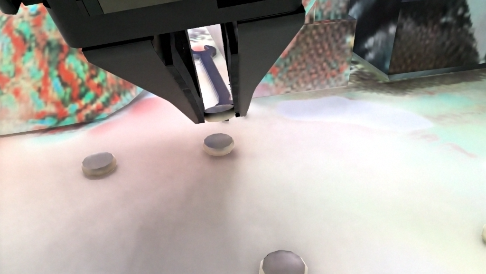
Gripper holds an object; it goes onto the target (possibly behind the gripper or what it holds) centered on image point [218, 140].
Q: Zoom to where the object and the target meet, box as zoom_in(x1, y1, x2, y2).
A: zoom_in(170, 90, 270, 190)
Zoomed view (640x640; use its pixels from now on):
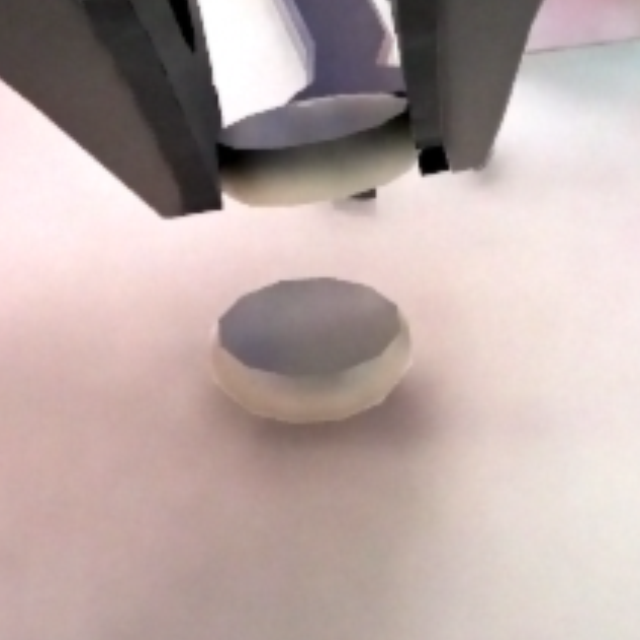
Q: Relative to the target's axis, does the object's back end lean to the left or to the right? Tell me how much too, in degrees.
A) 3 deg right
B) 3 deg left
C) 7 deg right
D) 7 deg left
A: D
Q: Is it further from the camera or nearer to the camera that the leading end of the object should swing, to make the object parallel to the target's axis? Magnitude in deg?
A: 14 deg further
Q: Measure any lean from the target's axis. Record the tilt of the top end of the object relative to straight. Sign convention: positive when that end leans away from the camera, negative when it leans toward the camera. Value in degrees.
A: 14°
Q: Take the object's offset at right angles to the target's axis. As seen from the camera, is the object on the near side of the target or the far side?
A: near
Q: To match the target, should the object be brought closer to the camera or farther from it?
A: Farther
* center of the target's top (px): [309, 325]
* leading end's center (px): [322, 177]
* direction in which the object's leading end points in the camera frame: [0.16, 0.94, 0.30]
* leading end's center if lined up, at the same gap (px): [299, 167]
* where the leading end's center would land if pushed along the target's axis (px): [332, 335]
